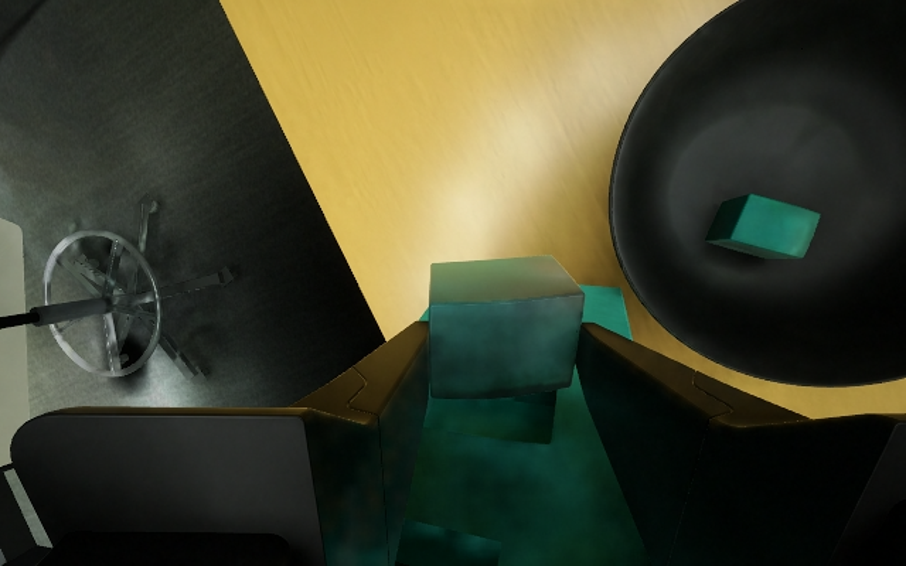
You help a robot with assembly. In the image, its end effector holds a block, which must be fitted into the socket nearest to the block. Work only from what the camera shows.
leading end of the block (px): x=494, y=365
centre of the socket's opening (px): x=485, y=393
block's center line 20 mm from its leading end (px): x=496, y=307
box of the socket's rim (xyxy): [398, 353, 558, 449]
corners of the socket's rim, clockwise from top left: x=437, y=353, x=558, y=369, x=552, y=449, x=398, y=422
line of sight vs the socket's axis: 52°
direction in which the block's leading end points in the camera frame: [0.01, 0.92, 0.39]
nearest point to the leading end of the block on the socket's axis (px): x=485, y=356
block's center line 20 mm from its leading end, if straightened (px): x=494, y=307
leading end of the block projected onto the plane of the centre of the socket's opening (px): x=493, y=403

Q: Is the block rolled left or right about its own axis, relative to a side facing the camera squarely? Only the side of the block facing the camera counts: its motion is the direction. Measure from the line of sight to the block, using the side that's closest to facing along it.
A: right

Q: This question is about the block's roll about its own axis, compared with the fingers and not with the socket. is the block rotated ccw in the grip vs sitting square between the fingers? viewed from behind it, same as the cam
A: yes

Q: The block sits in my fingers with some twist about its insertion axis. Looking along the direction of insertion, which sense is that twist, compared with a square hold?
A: Counterclockwise

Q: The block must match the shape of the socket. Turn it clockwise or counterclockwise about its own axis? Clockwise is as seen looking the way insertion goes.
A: clockwise

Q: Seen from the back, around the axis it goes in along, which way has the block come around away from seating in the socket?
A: Counterclockwise

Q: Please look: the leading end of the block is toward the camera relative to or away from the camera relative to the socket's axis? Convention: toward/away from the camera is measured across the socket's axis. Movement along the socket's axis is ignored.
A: toward
